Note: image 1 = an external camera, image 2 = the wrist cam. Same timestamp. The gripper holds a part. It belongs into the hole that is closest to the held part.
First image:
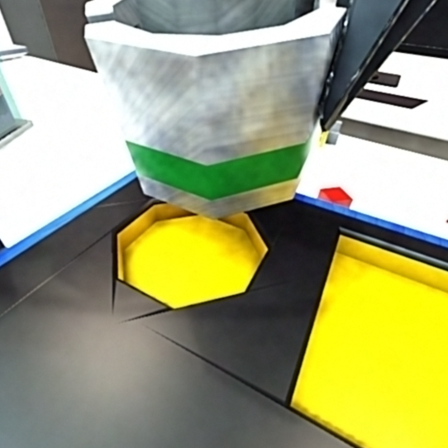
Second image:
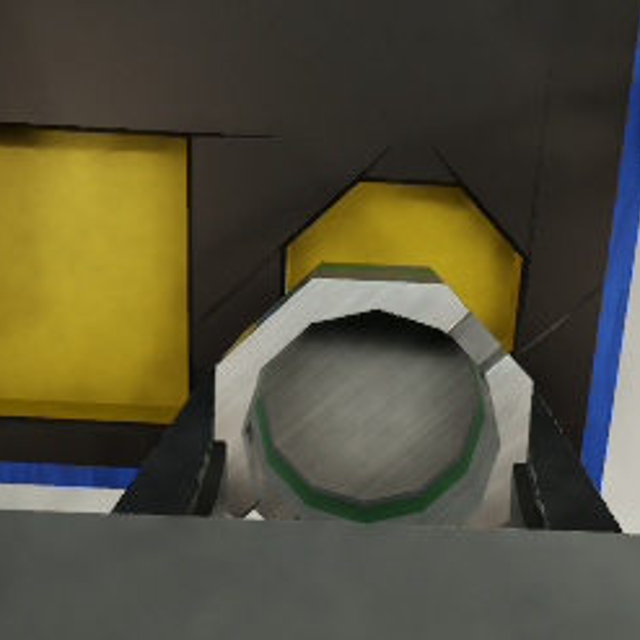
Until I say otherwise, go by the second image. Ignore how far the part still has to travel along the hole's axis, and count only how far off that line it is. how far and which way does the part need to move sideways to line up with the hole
6.1 mm right

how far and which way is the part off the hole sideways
6.1 mm left

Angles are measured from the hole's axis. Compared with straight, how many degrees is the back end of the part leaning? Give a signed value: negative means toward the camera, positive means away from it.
-12°

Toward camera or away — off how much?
6.2 mm away from the camera.

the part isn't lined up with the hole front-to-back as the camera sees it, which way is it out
back, away from the camera

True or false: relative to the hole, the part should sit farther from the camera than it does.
False
